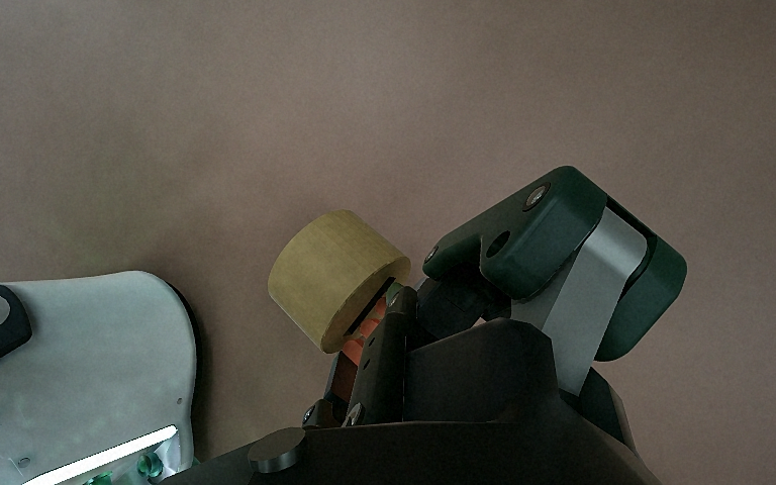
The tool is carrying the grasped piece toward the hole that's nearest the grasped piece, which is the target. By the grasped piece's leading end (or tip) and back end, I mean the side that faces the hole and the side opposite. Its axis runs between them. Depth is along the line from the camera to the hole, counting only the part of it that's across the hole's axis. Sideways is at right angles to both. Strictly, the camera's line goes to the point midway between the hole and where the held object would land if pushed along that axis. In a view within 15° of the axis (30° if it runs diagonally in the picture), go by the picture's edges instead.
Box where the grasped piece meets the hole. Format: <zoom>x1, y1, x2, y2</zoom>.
<zoom>300, 240, 460, 400</zoom>
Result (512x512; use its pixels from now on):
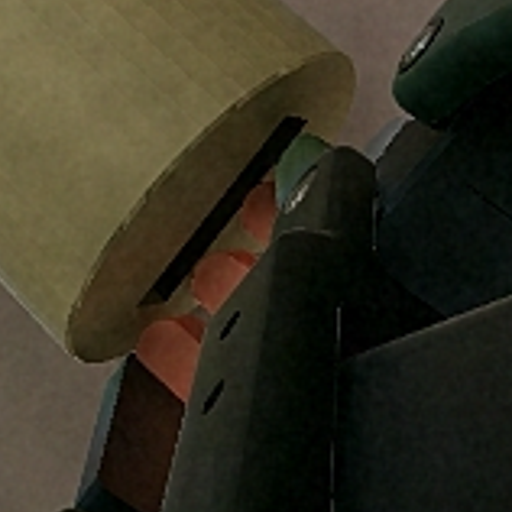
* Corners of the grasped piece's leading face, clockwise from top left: (262,173), (281,176), (152,341), (127,346)
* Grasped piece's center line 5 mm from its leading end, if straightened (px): (231,284)
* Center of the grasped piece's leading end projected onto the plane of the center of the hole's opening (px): (192,246)
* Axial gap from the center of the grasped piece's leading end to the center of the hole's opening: 0.27 cm
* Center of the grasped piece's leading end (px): (205,259)
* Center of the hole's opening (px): (223,212)
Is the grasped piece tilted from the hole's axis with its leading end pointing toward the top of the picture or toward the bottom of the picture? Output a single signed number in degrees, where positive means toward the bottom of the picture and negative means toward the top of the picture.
0
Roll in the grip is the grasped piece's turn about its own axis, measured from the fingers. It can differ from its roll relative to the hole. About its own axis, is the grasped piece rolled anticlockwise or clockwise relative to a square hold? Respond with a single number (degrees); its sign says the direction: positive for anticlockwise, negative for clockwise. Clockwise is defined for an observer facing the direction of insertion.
-1
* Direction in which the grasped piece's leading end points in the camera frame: [-0.72, -0.59, 0.36]
